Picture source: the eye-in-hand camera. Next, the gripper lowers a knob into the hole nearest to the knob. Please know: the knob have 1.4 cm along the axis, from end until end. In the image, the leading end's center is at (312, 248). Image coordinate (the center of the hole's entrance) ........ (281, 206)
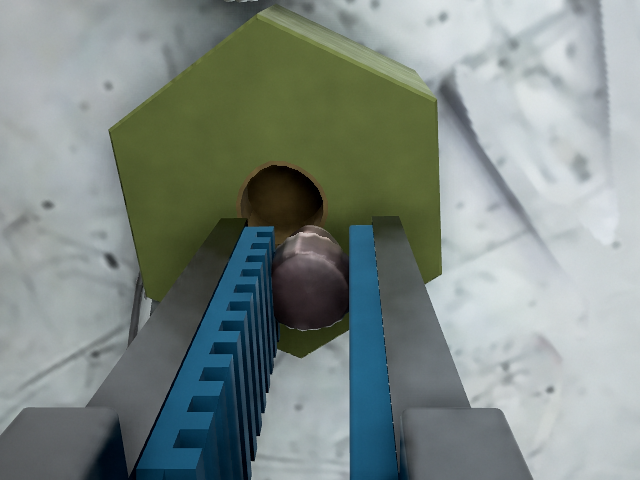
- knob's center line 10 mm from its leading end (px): (309, 278)
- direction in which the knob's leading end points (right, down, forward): [0.03, -0.39, 0.92]
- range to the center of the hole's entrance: 9.9 cm
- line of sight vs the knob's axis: 24°
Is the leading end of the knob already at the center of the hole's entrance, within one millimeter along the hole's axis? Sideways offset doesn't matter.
no
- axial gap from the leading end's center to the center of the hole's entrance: 7.2 mm
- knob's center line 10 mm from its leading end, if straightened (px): (309, 278)
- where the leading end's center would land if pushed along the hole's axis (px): (314, 229)
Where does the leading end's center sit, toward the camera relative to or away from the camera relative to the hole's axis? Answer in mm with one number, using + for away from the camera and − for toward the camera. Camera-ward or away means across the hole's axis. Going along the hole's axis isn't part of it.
+3.0
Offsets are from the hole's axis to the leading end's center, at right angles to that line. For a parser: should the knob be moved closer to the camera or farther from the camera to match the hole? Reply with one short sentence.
It should be moved closer to the camera.
